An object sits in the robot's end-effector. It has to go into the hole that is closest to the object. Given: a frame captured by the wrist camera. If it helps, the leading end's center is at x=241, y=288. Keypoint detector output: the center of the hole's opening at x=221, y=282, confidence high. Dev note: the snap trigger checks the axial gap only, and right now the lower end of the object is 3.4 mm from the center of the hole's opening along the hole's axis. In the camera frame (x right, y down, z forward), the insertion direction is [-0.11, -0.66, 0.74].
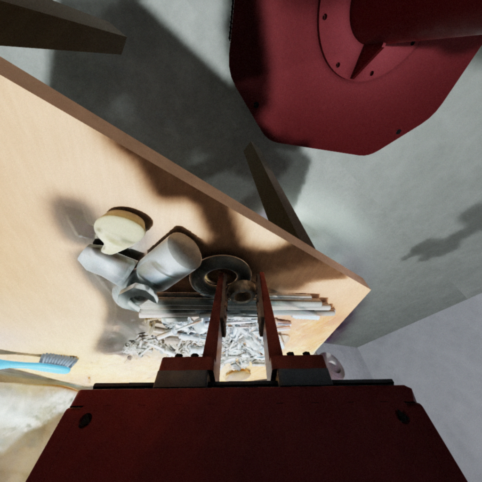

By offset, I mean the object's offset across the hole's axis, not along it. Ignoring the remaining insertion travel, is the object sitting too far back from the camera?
Yes.
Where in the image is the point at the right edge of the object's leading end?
x=255, y=286
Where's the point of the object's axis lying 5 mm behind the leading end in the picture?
x=242, y=293
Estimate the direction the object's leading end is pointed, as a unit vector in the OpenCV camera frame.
[-0.11, -0.67, 0.73]
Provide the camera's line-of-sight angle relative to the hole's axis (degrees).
53 degrees
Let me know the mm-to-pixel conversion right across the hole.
1.2
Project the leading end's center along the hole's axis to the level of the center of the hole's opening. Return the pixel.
x=241, y=284
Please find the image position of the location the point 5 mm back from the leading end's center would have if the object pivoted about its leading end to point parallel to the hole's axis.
x=242, y=293
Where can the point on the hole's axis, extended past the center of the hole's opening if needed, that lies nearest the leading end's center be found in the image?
x=221, y=285
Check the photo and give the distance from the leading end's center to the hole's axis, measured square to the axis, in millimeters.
18 mm
